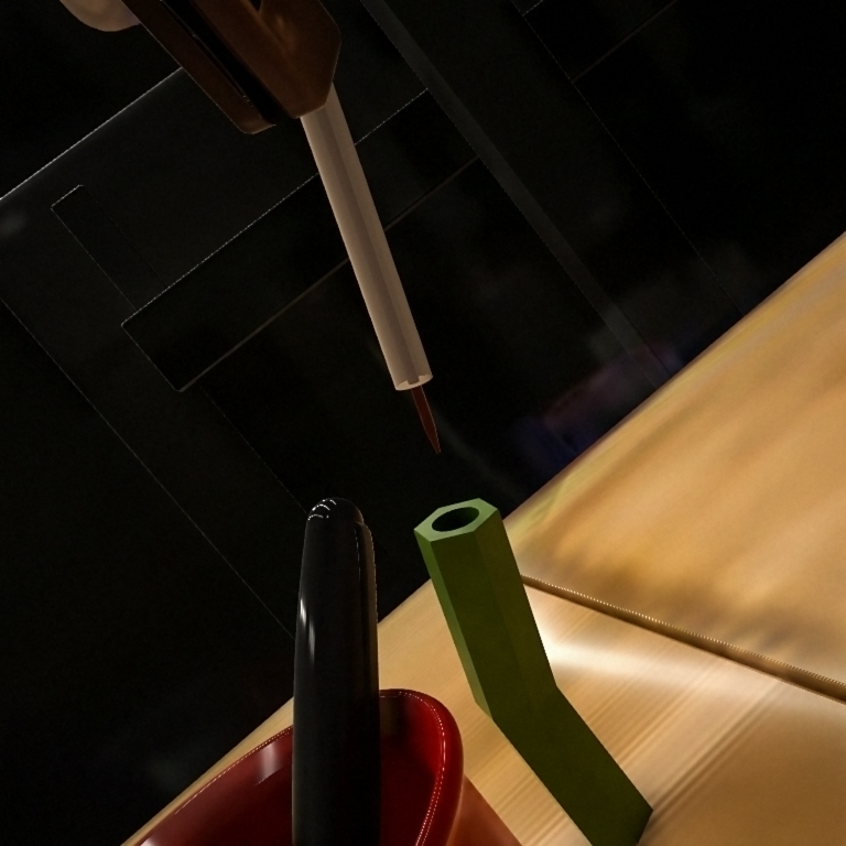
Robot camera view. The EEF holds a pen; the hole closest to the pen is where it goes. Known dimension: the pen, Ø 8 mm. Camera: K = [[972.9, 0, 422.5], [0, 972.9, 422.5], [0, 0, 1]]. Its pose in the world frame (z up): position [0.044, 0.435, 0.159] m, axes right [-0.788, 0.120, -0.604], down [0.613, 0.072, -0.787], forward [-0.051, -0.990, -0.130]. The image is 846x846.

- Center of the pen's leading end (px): x=438, y=452
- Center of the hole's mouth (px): x=455, y=519
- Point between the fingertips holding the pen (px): x=298, y=89
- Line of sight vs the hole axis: 67.1°
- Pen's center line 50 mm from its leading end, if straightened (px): x=359, y=222
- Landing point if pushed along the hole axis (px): x=458, y=511

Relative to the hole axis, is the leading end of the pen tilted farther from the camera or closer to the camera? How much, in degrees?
Closer, 0.9°

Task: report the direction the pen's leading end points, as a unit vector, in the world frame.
[0.29, -0.17, -0.94]

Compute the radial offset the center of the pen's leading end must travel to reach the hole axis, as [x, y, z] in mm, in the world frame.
[1.6, 3.0, -0.1]

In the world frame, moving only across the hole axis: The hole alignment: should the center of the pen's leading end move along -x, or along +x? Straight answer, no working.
+x

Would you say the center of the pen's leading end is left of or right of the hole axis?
Right

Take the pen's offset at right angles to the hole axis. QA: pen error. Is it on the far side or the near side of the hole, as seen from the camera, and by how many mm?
Far side, 3.2 mm
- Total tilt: 0.9°
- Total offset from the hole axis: 3.4 mm
